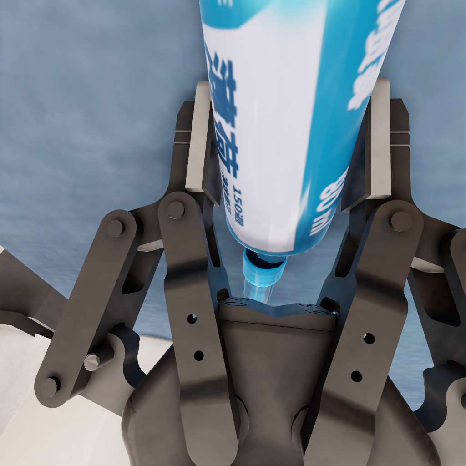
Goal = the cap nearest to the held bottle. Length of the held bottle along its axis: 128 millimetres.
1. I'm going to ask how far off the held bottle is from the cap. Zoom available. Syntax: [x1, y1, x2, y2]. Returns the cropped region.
[200, 130, 370, 300]
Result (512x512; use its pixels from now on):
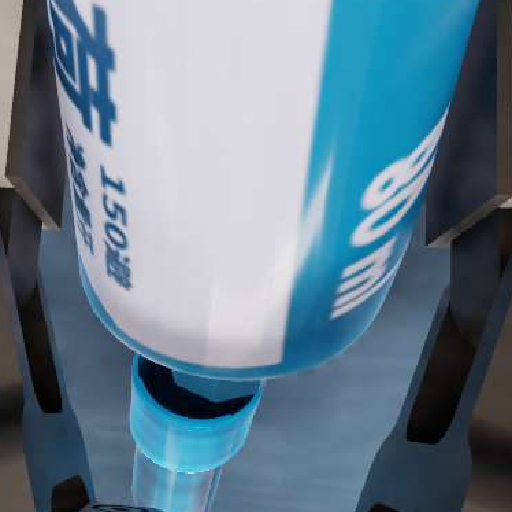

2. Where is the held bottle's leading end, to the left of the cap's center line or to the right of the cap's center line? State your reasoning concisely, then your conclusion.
Leading end at (219, 356), cap at (199, 367)
Gap along the axis ≈ 1.3 mm
Pushed straight in, it lands at (218, 361)
Its miss has a component of 17.6 px right
Scale that way ≈ 5.88 px/mm
Offset = 17.6 / 5.88 = 3.0 mm
So: Right

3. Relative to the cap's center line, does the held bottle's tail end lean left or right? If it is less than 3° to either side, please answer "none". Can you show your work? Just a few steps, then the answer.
Leading end at (219, 356)
50 mm back along its center line: (243, 109)
If it were straight, that would be at (277, 110)
The difference has a component of 33.4 px left
At about 8.37 px/mm, that's 33.4 / 8.37 = 4.0 mm
Its tail end leans asin(4.0 / 50) = 5° that way, so its leading end points right
So: Left

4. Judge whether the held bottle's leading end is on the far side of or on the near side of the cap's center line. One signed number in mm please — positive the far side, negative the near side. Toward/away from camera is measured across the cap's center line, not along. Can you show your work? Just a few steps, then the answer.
Leading end at (219, 356), cap at (199, 367)
Gap along the axis ≈ 1.3 mm
Pushed straight in, it lands at (218, 361)
Its miss has a component of 10.5 px to the far side
Scale that way ≈ 4.67 px/mm
Offset = 10.5 / 4.67 = 2.2 mm
So: 2.2

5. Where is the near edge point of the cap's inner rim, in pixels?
(187, 416)

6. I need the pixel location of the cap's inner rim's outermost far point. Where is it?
(209, 322)

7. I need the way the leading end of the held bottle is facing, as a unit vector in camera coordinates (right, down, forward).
[0.06, 0.64, 0.76]

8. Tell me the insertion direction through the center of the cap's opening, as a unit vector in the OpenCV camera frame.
[-0.02, 0.64, 0.77]

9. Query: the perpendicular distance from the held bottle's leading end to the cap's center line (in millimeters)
3.7
